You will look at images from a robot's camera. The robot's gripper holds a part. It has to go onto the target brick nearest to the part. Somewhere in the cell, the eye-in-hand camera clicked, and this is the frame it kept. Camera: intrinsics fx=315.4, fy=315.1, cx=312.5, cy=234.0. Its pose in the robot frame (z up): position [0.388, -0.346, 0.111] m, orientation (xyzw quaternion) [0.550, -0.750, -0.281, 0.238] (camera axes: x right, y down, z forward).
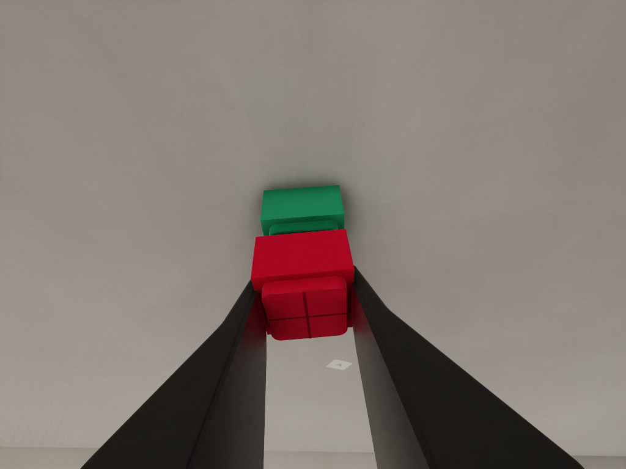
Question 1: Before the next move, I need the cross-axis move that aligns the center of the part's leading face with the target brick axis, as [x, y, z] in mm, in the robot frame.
[-1.1, -0.3, 0.0]
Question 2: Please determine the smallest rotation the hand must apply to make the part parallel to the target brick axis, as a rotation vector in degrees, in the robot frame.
[-1, -2, 0]
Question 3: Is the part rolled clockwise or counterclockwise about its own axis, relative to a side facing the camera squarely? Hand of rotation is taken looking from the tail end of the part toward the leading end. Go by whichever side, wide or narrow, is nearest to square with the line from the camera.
Counterclockwise
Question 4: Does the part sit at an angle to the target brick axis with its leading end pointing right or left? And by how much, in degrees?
Left, 0.6°
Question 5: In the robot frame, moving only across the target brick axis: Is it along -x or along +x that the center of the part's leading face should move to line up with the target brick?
-x
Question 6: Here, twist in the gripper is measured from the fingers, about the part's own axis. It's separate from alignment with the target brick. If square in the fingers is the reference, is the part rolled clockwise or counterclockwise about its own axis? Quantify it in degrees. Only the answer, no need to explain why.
0.0°
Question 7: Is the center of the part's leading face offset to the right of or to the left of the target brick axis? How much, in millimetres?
Left, 1 mm
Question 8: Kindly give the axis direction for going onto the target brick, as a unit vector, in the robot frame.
[0.00, 0.00, -1.00]
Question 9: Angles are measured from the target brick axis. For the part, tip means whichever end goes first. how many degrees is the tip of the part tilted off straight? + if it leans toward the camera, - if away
-2.7°
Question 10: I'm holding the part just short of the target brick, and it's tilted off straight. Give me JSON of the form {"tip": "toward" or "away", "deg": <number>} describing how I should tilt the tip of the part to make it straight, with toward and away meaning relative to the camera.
{"tip": "toward", "deg": 2.7}
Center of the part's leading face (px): (304, 264)
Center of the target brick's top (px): (305, 255)
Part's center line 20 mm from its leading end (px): (306, 306)
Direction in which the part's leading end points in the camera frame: [-0.06, -0.65, 0.76]
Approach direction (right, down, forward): [-0.05, -0.68, 0.73]
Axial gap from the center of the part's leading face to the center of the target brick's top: 6 mm
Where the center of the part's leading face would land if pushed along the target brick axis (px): (304, 253)
